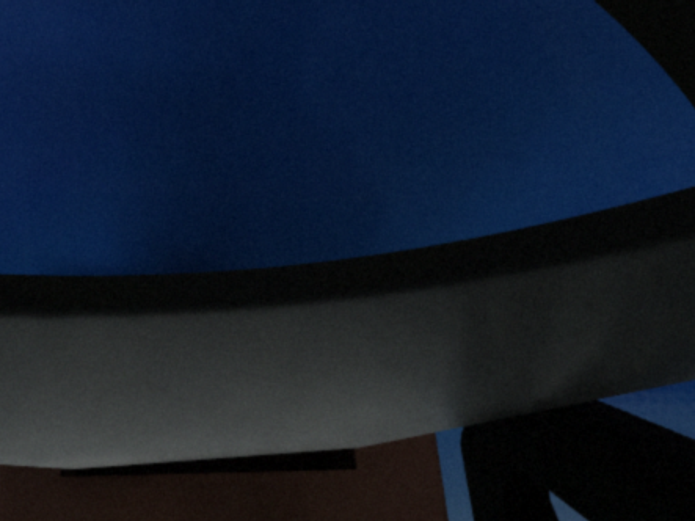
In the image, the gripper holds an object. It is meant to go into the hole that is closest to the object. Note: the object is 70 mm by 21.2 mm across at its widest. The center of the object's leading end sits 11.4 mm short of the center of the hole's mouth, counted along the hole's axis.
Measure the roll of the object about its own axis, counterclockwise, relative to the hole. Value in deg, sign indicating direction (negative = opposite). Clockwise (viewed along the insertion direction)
2
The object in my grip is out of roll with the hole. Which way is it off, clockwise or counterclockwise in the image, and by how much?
Counterclockwise, by 2°.
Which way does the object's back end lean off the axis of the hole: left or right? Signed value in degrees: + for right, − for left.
-1
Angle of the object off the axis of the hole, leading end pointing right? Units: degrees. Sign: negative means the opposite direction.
1
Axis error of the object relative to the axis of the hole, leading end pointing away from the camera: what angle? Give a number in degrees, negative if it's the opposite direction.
15
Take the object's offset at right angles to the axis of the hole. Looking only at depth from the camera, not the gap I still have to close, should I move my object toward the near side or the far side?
Toward the far side.
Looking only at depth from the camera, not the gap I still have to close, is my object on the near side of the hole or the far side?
It's on the near side.
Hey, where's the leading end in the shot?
(214, 414)
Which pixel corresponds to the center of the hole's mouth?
(211, 423)
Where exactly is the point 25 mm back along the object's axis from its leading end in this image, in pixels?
(215, 402)
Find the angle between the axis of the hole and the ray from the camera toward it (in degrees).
20
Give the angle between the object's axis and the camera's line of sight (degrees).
6
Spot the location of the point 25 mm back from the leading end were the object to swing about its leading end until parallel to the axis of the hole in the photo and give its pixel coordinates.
(225, 373)
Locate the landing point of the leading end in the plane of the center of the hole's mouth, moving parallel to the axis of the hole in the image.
(210, 429)
